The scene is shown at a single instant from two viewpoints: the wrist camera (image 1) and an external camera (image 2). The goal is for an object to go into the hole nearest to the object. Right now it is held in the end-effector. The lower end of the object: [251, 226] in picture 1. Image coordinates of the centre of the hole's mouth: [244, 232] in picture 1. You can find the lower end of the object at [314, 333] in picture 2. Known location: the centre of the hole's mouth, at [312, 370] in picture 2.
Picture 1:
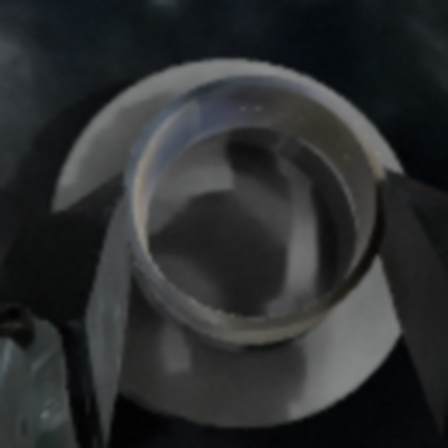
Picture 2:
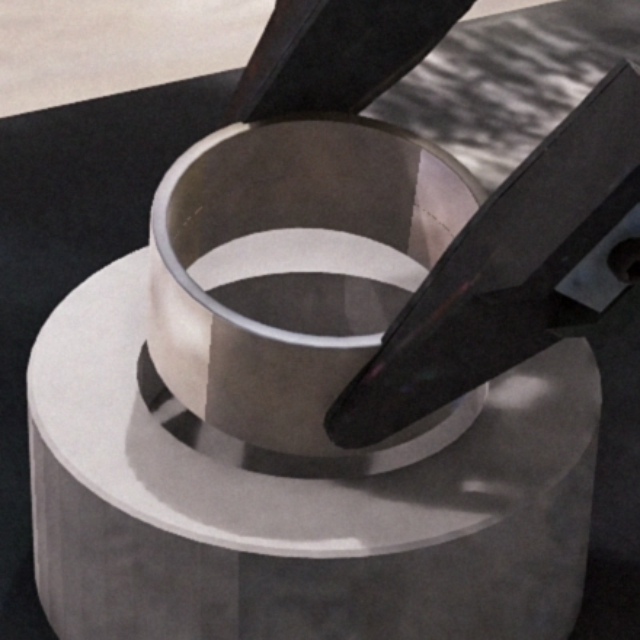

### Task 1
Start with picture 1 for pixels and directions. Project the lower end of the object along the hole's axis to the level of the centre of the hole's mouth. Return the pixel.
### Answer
[245, 233]
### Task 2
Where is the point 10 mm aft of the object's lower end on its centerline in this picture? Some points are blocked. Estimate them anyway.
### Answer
[253, 211]
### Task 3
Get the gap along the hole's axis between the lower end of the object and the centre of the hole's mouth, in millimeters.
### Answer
5.7
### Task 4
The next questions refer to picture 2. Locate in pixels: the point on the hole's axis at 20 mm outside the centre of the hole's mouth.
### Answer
[315, 242]
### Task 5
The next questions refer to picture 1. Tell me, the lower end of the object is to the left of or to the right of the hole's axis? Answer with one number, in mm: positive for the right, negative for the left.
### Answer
0.3
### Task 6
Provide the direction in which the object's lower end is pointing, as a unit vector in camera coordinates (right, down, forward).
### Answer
[0.03, 0.33, 0.95]
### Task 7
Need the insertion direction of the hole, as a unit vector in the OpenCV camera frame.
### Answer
[-0.15, 0.31, 0.94]
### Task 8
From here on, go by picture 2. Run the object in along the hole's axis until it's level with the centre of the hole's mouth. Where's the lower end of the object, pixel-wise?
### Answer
[313, 368]
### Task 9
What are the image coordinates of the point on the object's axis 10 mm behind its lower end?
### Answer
[320, 277]
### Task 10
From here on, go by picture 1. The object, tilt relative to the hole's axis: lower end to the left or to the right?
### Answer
Right
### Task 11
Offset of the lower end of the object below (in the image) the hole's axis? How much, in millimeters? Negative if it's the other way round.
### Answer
0.2
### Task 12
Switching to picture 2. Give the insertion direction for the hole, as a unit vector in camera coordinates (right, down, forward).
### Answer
[0.02, 0.84, 0.55]
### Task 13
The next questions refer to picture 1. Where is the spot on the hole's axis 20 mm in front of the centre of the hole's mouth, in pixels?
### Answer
[267, 204]
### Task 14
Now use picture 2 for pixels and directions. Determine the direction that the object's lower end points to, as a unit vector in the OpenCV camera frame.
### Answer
[-0.02, 0.73, 0.68]
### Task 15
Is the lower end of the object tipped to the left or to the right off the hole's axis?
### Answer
Left
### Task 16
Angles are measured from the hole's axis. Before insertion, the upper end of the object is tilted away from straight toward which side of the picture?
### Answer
Right
